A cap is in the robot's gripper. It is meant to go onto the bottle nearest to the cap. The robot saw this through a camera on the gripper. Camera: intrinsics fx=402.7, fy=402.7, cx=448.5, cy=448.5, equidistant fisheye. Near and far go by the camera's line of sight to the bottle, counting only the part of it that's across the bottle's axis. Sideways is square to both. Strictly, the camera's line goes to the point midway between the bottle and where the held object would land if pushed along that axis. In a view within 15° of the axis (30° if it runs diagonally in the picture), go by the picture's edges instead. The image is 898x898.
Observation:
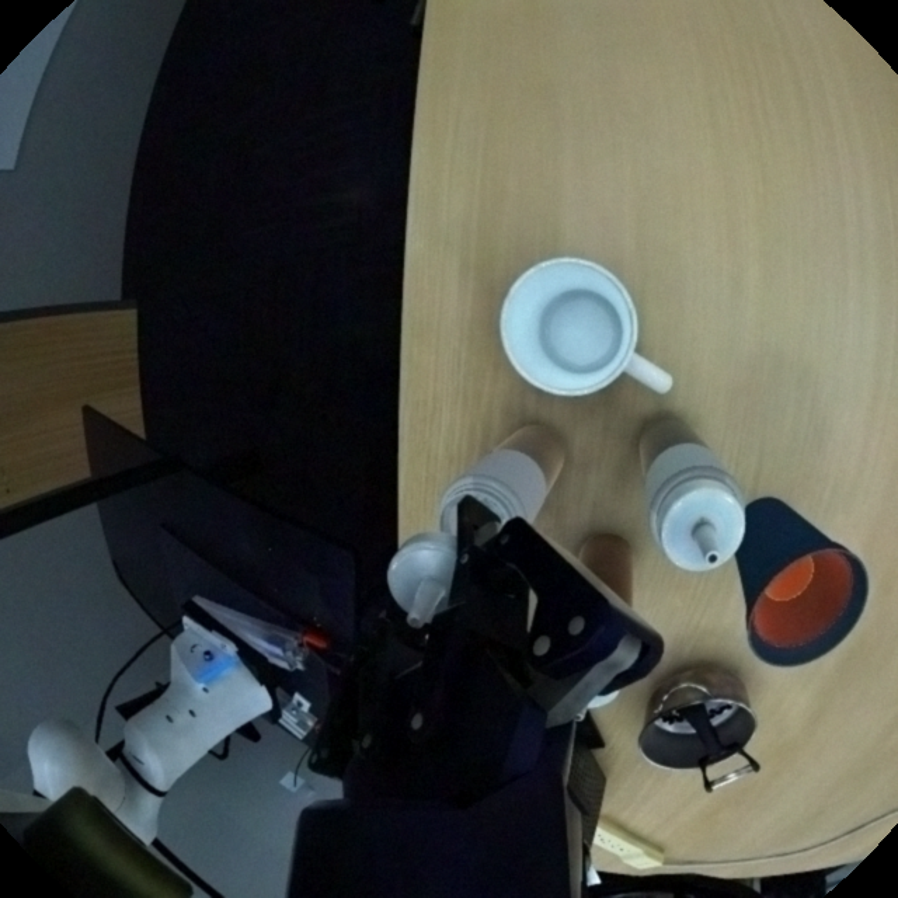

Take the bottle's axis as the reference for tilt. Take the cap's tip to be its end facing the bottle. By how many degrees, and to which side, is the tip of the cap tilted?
7° to the left
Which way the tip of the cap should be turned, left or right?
It should be turned to the right.
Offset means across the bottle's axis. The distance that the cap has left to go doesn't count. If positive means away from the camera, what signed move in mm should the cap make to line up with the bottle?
-3.5 mm
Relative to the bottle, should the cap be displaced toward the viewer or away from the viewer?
Toward the viewer
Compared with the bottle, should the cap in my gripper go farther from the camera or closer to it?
It should go closer to the camera.
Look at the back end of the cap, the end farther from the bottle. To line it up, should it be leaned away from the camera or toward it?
Away
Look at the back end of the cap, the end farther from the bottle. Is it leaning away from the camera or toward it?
Toward it
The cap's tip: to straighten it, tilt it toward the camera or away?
Toward, by 6°.
